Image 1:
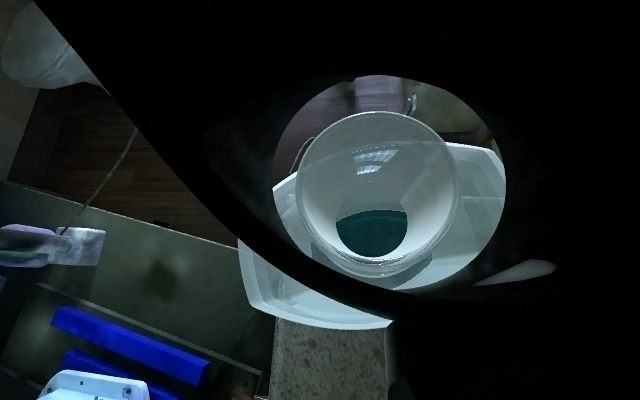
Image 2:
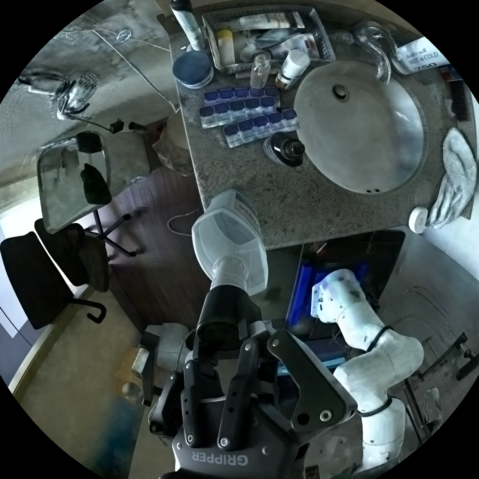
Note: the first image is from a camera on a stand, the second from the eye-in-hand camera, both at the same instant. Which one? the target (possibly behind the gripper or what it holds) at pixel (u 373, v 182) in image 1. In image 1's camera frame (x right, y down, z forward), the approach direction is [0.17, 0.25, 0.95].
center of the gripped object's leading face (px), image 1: (382, 171)
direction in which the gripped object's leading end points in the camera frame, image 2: [0.04, -0.37, 0.93]
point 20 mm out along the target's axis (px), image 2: (226, 312)
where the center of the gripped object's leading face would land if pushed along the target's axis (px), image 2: (228, 295)
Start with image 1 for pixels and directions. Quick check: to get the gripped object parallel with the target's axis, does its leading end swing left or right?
right
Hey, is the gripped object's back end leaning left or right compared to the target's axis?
right
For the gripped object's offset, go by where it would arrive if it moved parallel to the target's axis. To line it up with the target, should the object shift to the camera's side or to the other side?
the other side
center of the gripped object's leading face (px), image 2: (228, 302)
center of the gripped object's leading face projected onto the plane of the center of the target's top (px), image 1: (380, 186)
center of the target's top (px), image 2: (228, 297)
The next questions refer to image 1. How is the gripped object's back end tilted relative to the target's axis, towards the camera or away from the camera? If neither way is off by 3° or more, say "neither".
neither
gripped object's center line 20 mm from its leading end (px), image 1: (406, 99)
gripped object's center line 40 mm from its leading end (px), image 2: (223, 336)
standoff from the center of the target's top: 9.3 mm
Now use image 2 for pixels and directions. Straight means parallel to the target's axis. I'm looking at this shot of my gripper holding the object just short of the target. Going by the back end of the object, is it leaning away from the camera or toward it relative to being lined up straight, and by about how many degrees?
Toward the camera, 4°
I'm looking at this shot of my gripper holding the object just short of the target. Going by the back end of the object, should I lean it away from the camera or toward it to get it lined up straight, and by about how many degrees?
Away from the camera, 4°
